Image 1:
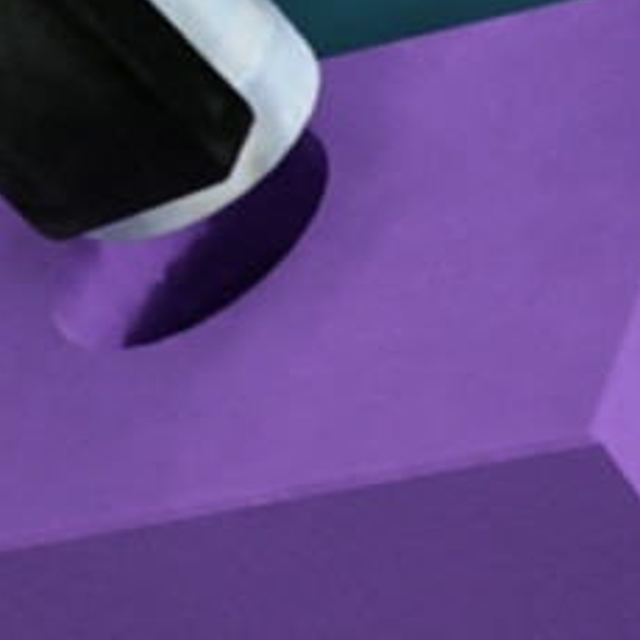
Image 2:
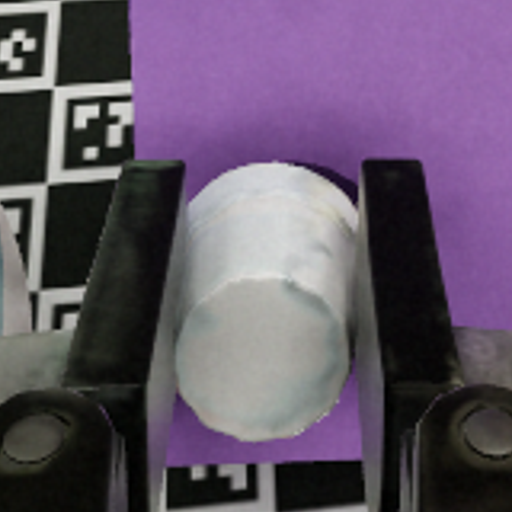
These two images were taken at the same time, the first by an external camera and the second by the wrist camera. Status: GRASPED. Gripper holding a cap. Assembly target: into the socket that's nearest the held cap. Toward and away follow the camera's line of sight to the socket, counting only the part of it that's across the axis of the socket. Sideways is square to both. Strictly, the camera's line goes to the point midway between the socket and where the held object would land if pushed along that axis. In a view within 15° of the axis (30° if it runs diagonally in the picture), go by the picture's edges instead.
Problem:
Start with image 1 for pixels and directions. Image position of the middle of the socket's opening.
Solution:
x=188, y=232
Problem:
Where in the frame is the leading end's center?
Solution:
x=191, y=139
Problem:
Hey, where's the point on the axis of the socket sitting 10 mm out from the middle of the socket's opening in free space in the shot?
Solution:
x=127, y=149
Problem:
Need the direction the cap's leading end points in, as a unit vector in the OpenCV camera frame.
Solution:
[0.48, 0.69, 0.53]
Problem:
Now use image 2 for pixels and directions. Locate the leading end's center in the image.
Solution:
x=270, y=256
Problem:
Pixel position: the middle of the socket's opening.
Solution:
x=289, y=258
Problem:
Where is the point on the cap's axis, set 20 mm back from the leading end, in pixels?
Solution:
x=264, y=340
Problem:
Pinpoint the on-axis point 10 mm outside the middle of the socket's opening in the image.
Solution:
x=287, y=298
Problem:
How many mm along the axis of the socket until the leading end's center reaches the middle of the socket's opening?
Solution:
7.9 mm
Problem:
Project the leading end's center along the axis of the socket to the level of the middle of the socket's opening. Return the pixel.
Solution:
x=272, y=227
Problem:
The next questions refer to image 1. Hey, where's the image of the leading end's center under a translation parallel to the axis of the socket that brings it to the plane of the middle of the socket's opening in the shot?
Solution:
x=239, y=204
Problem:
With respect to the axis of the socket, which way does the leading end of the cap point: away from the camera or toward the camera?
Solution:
away
